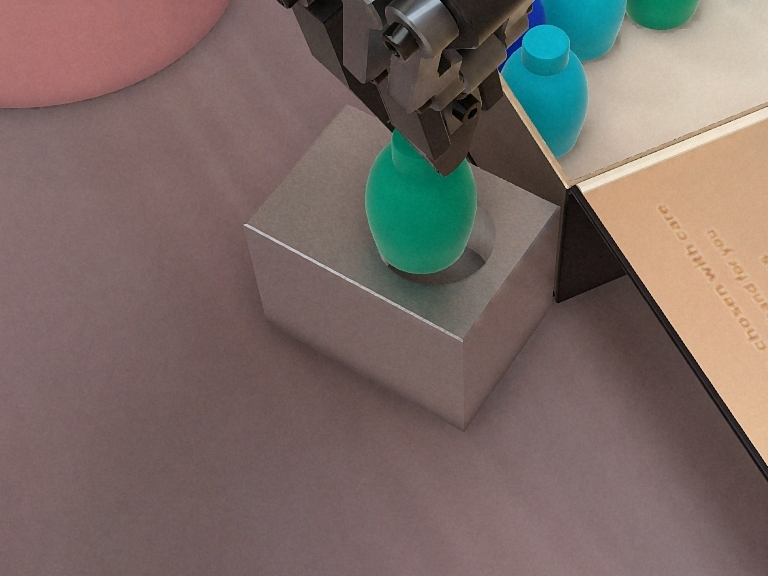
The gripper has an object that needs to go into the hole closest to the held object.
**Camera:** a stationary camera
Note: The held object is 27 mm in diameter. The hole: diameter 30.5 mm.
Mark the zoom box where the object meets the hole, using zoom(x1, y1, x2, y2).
zoom(310, 130, 560, 380)
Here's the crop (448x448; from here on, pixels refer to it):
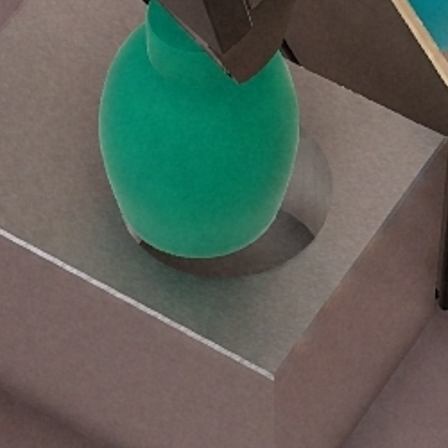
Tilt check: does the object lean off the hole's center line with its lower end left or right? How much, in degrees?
left, 1 deg
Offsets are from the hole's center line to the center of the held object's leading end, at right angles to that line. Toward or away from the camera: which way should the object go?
Away from the camera
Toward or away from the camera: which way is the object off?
Toward the camera
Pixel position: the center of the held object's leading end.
[199, 193]
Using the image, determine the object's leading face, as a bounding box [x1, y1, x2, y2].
[117, 126, 282, 263]
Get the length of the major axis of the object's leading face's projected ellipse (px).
165 px
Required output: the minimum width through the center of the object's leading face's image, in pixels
136 px
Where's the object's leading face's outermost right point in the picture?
[282, 190]
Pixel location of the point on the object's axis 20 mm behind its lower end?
[198, 109]
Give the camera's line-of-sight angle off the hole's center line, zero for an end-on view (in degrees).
35 deg
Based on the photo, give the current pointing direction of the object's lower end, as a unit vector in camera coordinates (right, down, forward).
[0.03, 0.53, 0.85]
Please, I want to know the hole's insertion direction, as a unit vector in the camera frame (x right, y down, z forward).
[0.05, 0.54, 0.84]
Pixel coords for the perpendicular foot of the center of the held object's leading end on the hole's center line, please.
[224, 180]
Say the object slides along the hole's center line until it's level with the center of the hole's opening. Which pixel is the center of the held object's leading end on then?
[200, 201]
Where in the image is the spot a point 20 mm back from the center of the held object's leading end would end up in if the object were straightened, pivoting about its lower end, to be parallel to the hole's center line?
[195, 108]
